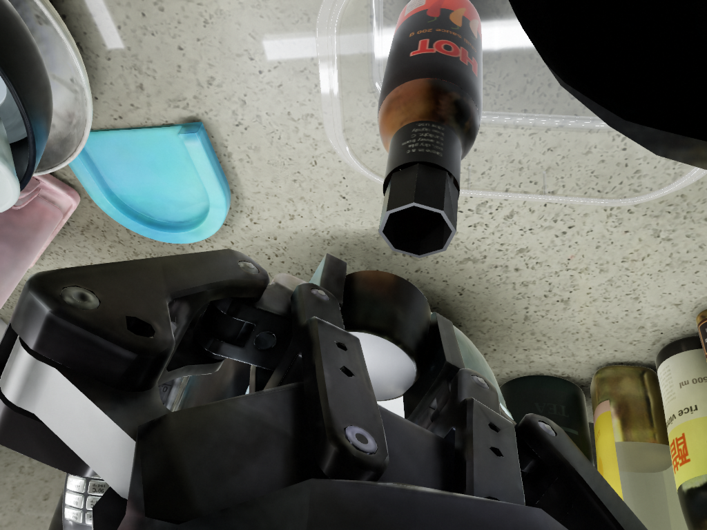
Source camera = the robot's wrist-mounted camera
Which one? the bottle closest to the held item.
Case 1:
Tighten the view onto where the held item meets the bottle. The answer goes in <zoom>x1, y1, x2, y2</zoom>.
<zoom>240, 160, 550, 470</zoom>
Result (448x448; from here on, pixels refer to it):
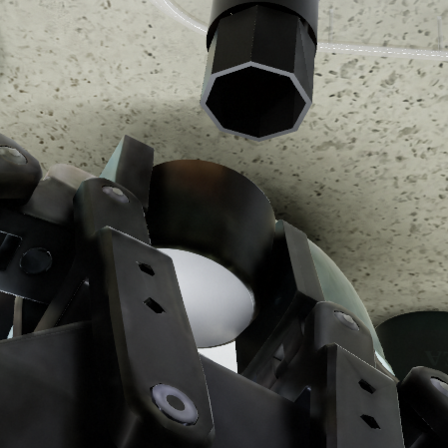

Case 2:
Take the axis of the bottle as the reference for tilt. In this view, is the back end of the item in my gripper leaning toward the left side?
Yes

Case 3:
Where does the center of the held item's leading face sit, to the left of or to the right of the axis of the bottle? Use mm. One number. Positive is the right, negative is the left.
-9

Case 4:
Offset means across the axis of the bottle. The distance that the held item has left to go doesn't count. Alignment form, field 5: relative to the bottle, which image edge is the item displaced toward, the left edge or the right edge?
Left edge

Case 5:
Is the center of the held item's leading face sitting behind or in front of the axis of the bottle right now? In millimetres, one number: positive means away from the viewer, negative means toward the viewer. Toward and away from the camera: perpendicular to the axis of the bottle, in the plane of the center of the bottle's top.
0

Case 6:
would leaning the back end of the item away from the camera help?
yes
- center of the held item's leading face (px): (200, 214)
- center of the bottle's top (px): (254, 103)
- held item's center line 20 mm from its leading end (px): (181, 282)
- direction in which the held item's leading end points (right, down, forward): [0.23, -0.64, 0.73]
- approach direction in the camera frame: [0.15, -0.74, 0.65]
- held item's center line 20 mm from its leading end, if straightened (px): (189, 290)
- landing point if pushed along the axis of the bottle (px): (218, 98)
